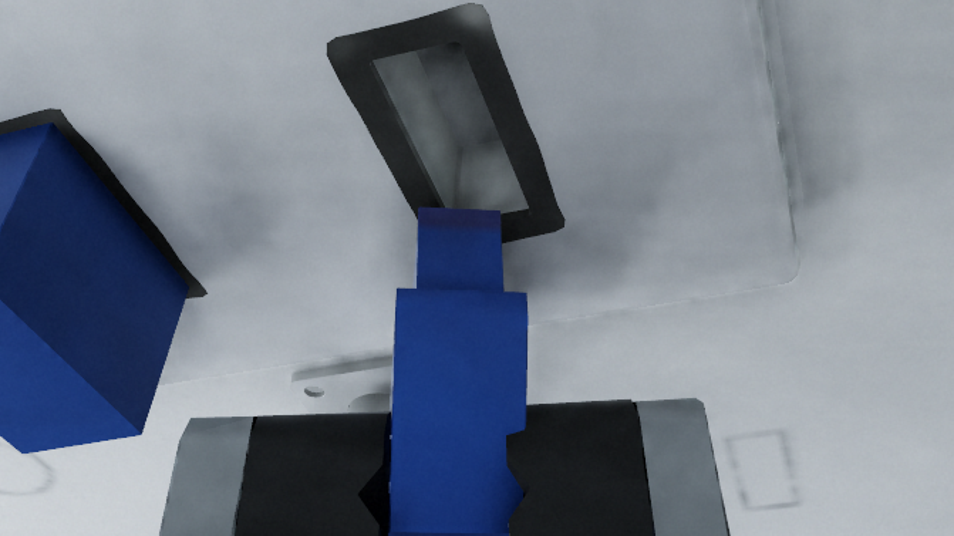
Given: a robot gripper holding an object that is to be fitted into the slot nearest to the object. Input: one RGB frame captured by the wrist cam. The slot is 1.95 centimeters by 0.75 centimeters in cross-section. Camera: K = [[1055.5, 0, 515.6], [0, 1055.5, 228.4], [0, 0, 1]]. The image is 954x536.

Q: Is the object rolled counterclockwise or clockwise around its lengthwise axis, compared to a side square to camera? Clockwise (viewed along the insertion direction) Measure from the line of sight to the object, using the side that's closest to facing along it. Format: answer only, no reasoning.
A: Clockwise
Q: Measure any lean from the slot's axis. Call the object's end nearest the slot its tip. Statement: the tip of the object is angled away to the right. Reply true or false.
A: false
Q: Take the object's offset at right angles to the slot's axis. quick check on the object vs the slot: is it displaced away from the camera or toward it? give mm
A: away from the camera, 13.2 mm
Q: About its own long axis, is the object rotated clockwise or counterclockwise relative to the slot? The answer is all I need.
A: Clockwise
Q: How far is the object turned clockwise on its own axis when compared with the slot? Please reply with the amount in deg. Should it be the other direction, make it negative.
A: +24
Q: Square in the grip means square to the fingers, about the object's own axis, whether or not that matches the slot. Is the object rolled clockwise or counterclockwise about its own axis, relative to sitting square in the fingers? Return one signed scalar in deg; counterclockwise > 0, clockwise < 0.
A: -8
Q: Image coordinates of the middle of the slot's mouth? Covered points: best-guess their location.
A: [455, 143]
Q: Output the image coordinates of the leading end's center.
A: [451, 280]
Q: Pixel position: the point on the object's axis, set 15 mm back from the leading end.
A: [451, 428]
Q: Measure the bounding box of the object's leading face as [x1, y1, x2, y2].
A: [408, 206, 500, 344]
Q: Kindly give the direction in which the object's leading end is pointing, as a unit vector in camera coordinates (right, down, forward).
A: [-0.04, -0.74, 0.67]
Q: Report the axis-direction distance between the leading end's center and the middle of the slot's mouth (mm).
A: 3.3 mm
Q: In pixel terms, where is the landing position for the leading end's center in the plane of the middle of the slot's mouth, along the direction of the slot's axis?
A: [453, 252]
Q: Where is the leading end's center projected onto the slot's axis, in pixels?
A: [452, 172]
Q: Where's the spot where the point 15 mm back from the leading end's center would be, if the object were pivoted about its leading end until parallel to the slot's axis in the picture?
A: [438, 428]
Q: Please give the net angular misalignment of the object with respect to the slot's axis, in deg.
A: 4°
